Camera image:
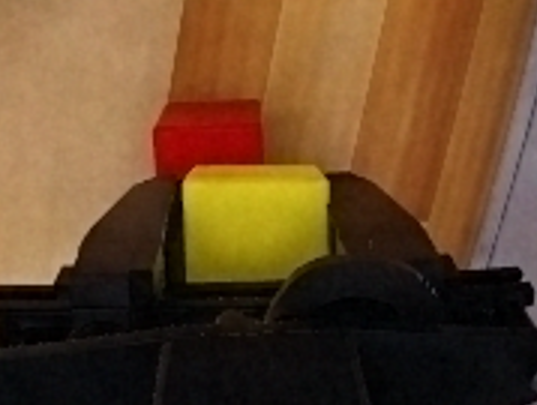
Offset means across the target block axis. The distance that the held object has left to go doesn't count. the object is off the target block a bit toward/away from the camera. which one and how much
away, 2 mm

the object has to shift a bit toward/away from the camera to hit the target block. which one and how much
toward, 2 mm

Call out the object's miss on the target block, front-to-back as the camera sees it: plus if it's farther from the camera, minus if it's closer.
+2 mm

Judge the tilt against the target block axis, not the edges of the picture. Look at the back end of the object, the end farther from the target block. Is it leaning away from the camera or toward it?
Toward it

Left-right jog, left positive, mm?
12 mm

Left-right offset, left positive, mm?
-12 mm
